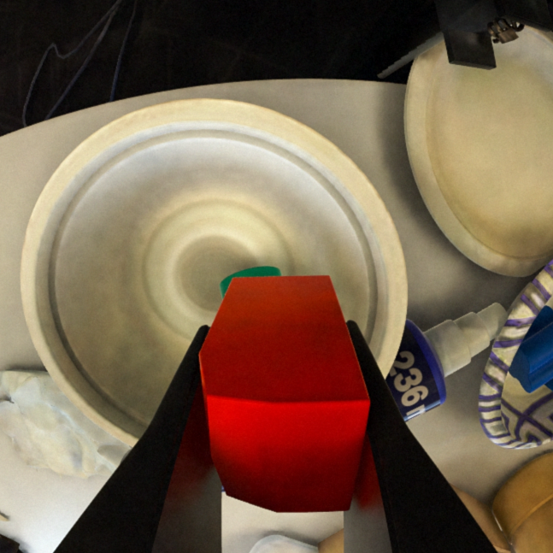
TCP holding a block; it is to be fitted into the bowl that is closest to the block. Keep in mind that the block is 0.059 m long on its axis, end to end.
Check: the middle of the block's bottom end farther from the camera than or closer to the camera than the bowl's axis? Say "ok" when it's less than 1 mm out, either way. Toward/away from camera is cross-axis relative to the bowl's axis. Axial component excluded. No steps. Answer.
Closer
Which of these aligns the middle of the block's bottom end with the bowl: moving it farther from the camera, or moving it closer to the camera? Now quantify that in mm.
14 mm farther
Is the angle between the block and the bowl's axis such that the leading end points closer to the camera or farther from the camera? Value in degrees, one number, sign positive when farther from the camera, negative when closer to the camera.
-1
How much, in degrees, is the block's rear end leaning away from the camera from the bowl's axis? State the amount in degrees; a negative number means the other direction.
1
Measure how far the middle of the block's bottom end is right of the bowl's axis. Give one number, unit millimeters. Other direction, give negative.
28
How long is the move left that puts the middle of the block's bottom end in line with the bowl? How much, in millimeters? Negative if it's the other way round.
28
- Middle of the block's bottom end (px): (282,320)
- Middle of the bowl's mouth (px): (197,323)
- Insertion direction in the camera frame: [0.01, -0.41, 0.91]
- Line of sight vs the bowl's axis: 27°
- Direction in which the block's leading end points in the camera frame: [0.07, -0.42, 0.91]
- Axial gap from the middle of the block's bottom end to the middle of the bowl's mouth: 15 mm
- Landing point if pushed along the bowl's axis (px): (280,301)
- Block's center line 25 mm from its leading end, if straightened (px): (286,362)
